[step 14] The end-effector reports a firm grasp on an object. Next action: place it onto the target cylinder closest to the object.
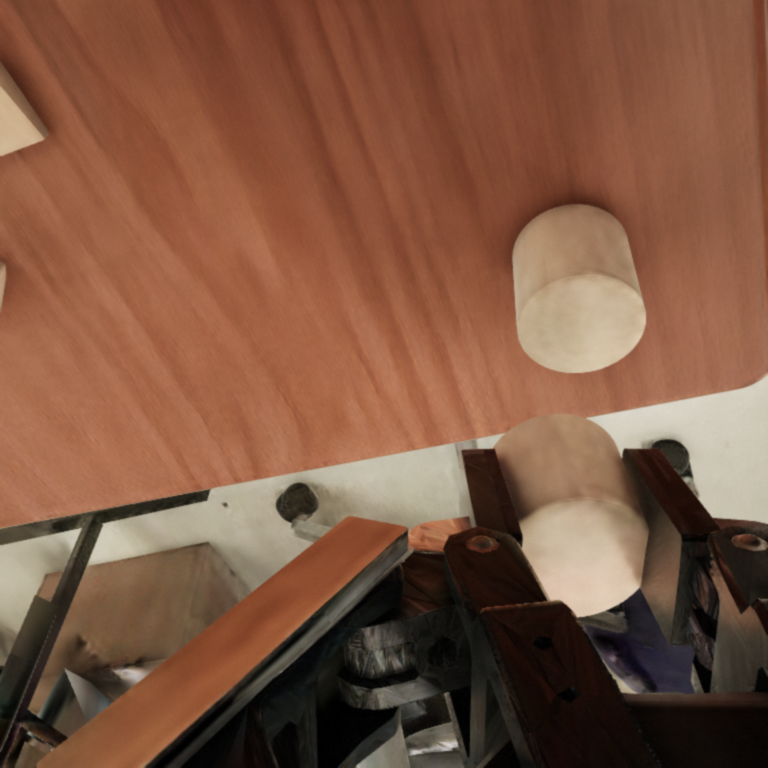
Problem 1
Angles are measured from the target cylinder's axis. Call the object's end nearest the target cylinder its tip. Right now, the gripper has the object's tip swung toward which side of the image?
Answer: Left
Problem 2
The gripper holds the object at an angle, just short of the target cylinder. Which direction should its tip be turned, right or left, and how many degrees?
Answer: Right, 6 degrees
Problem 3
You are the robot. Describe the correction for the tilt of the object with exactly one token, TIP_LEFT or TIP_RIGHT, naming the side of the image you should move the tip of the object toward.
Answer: TIP_RIGHT
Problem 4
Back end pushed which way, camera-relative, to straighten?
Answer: Away from the camera.
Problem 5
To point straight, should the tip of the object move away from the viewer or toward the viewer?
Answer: toward
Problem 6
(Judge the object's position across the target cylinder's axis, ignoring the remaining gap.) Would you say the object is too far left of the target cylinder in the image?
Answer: Yes
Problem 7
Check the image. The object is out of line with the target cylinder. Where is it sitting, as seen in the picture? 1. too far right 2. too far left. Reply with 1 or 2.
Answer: 2
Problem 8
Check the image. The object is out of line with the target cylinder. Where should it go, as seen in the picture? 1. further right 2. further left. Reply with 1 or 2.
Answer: 1
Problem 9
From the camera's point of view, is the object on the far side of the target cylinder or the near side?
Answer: The far side
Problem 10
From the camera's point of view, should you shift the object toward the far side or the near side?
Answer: The near side
